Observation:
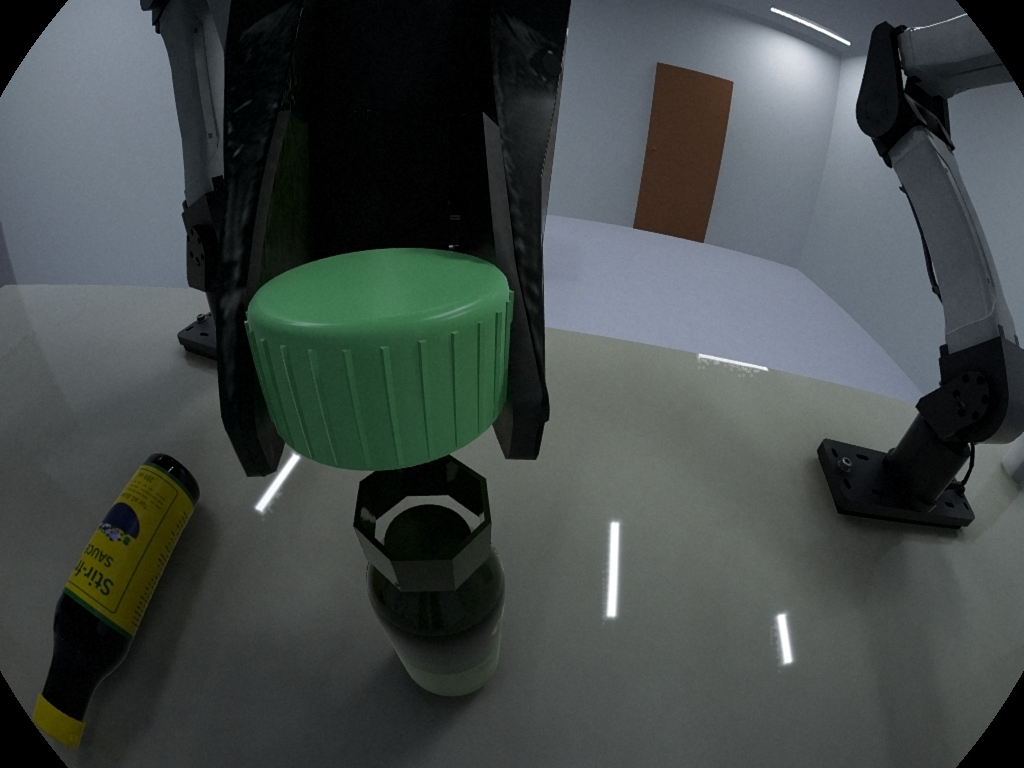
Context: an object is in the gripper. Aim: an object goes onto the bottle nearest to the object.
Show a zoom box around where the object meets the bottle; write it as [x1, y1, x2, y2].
[50, 170, 590, 710]
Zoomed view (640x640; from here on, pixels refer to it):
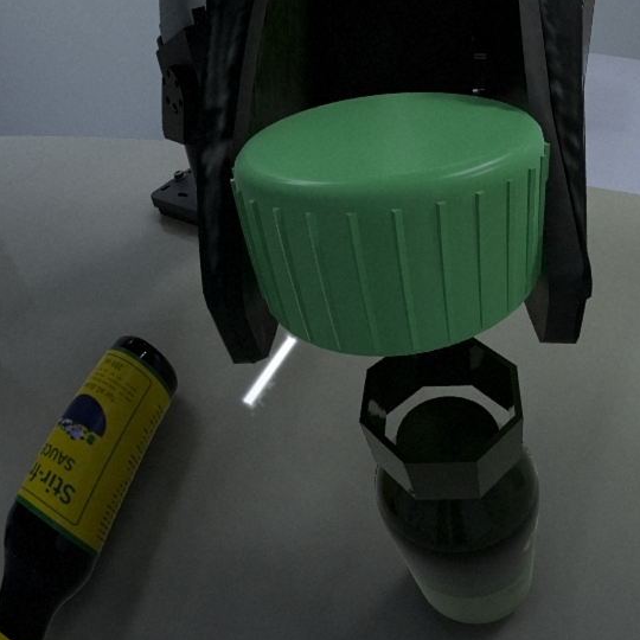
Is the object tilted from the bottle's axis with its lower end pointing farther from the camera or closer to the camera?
closer
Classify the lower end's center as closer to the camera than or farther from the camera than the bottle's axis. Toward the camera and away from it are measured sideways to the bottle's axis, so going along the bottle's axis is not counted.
closer
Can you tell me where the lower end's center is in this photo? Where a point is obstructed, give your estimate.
(400, 259)
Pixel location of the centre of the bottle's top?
(440, 393)
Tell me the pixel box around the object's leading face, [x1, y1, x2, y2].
[263, 198, 542, 359]
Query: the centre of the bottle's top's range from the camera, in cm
8.9 cm
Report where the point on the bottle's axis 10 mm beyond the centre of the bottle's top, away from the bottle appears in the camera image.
(434, 357)
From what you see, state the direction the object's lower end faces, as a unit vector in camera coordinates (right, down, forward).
[-0.05, 0.85, 0.53]
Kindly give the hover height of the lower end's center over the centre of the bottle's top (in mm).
33
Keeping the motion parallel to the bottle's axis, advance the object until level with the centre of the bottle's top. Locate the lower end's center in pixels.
(426, 410)
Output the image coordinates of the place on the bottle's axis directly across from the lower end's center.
(420, 242)
